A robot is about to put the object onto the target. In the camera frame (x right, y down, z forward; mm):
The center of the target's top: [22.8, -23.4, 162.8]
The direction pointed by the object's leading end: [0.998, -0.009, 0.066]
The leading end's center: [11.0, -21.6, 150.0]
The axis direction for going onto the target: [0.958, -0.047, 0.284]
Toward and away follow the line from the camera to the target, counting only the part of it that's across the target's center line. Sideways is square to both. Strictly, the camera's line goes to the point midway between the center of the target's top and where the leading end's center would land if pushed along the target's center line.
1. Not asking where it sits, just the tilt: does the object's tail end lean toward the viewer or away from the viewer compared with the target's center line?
away
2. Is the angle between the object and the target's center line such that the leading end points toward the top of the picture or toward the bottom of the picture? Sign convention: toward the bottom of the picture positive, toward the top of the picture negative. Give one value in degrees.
0
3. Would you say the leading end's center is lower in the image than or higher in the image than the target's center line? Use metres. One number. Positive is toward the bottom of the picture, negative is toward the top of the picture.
-0.0001
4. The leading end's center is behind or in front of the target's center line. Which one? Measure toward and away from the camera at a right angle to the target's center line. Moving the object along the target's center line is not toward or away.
in front
